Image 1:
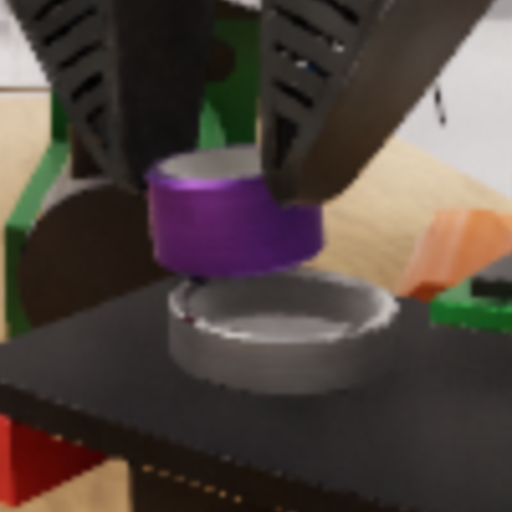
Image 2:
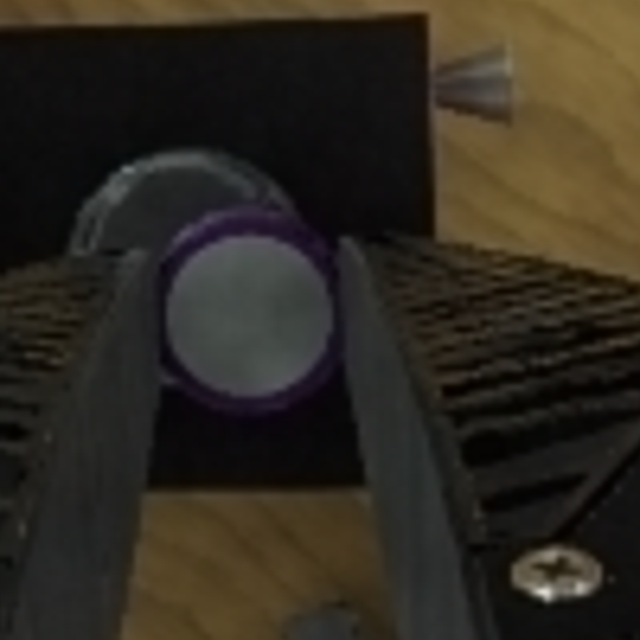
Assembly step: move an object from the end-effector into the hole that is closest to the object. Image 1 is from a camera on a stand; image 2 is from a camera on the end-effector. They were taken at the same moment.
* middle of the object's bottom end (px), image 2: [249, 300]
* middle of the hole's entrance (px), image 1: [283, 300]
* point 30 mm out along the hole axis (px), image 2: [126, 336]
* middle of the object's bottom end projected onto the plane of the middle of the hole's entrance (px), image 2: [253, 294]

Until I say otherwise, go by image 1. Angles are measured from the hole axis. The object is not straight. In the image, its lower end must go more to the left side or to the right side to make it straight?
left

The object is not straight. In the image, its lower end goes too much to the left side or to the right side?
right

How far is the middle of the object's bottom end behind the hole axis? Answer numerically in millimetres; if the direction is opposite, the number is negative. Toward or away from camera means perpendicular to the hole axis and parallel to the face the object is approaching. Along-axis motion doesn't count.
5.4

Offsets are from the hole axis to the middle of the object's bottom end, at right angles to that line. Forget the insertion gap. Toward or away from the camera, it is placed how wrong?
Too far away from the camera
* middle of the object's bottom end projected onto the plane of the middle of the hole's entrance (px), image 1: [240, 282]
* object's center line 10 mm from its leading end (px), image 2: [248, 316]
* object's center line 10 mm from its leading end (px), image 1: [230, 162]
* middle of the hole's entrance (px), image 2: [183, 272]
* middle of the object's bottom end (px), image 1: [240, 254]

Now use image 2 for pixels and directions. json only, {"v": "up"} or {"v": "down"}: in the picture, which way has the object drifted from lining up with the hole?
{"v": "down"}

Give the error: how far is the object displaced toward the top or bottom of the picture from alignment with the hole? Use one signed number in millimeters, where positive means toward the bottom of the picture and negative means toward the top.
+1.9 mm
